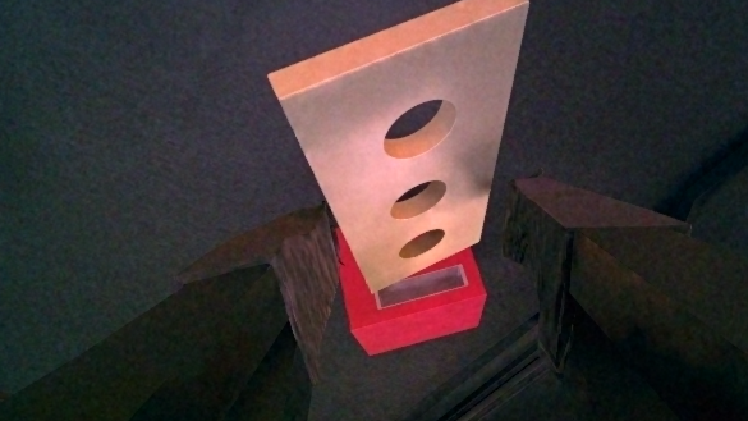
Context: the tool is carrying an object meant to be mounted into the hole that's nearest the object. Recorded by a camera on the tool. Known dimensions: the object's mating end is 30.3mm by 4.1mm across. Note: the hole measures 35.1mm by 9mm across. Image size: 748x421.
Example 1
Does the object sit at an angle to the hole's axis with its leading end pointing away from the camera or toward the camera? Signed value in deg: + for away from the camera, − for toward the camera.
1

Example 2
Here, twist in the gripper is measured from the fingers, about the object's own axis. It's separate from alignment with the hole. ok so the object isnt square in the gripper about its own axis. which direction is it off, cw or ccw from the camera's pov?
ccw

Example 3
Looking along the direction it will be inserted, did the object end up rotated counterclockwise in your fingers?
Yes

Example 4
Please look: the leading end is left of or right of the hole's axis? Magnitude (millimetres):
1.8 mm right

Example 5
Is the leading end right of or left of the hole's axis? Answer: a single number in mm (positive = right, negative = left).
1.8

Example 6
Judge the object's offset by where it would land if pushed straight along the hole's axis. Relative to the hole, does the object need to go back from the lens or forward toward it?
Back from the lens, 18.4 mm.

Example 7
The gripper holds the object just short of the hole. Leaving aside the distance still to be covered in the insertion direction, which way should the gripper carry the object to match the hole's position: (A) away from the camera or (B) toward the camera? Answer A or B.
A

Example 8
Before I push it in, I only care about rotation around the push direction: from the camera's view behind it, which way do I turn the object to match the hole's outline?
Clockwise

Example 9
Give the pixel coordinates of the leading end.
(423, 260)

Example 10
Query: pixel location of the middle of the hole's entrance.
(420, 286)

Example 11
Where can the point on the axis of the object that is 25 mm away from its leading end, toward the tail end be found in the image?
(419, 216)

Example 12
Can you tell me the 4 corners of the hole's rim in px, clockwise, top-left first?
(376, 287), (458, 265), (464, 285), (381, 307)

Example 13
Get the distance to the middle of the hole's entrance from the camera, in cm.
19.1 cm

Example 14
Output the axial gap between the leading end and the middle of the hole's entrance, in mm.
73.8

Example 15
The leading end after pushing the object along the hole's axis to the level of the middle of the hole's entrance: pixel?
(430, 330)

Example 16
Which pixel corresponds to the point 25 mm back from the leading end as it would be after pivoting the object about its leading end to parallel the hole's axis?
(418, 214)
